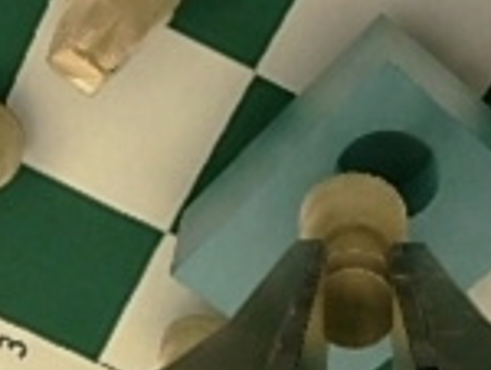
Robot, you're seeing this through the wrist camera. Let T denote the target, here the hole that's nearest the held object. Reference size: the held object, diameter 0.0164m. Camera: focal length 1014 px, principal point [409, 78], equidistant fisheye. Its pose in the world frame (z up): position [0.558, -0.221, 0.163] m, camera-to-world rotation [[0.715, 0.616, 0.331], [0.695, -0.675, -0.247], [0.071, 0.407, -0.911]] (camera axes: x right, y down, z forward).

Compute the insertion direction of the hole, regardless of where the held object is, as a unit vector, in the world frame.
[0.00, 0.00, -1.00]
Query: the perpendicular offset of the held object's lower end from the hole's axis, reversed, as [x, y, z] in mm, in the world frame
[1.9, 6.0, 0.0]
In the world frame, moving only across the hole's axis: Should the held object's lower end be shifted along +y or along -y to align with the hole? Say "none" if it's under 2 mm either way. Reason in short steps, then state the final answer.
Move right ≈ 5.7 mm, along [0.69, 0.73, 0.00]
Move farther from the camera ≈ -2.7 mm, along [0.73, -0.69, 0.00]
y: 5.7 × 0.73 + -2.7 × -0.69 = 6.0 mm
=> +y
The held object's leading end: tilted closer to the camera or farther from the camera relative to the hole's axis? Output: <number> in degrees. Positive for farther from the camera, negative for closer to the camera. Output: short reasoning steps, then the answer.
If it were straight, the held object would be seen about 32° from end-on
It's seen about 31° from end-on
Its tail end leans 32 - 31 = 1° closer to the camera, so its leading end points farther from the camera
=> 1
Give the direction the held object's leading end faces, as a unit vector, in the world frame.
[0.02, 0.00, -1.00]
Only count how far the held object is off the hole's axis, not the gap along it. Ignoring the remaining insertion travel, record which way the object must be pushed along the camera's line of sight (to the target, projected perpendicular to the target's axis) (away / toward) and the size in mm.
Toward, 2.7 mm
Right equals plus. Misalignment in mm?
-5.7 mm
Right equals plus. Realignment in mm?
5.7 mm
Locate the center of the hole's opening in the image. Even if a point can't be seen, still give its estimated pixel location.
[386, 178]
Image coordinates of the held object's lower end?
[353, 218]
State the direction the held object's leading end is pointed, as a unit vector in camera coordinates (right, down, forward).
[-0.06, -0.40, 0.92]
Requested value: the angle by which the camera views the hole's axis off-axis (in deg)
30°
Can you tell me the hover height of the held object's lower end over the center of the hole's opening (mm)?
6.9 mm
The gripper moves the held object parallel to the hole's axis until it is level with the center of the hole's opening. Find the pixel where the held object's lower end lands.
[352, 195]
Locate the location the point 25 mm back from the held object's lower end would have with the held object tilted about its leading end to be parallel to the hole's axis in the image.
[357, 317]
